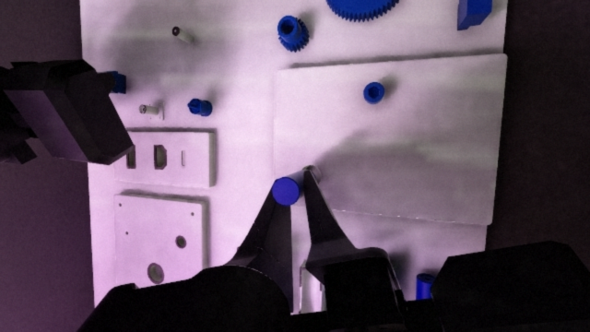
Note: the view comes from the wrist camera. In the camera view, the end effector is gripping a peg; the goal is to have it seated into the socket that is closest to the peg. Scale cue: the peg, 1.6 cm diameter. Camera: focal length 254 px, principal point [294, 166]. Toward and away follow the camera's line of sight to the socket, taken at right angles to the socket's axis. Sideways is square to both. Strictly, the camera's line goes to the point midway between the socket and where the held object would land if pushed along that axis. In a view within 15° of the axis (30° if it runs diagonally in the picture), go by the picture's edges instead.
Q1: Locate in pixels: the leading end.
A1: [305, 180]
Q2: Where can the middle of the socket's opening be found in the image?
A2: [310, 176]
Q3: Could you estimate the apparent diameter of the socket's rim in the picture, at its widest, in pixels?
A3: 22 px
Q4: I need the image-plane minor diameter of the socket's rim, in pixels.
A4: 21 px
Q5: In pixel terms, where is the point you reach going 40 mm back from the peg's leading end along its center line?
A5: [290, 188]
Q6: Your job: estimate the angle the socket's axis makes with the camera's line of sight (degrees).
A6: 15.8 degrees
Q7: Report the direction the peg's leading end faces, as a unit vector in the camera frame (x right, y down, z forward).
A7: [0.27, -0.08, 0.96]
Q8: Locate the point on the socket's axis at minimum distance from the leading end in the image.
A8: [307, 177]
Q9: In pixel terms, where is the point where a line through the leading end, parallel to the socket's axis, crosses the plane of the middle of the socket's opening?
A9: [308, 178]
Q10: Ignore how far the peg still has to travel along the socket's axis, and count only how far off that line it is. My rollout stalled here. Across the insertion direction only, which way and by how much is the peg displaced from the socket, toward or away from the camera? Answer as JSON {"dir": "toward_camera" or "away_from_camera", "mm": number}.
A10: {"dir": "away_from_camera", "mm": 2.0}
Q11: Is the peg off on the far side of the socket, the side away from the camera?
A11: Yes
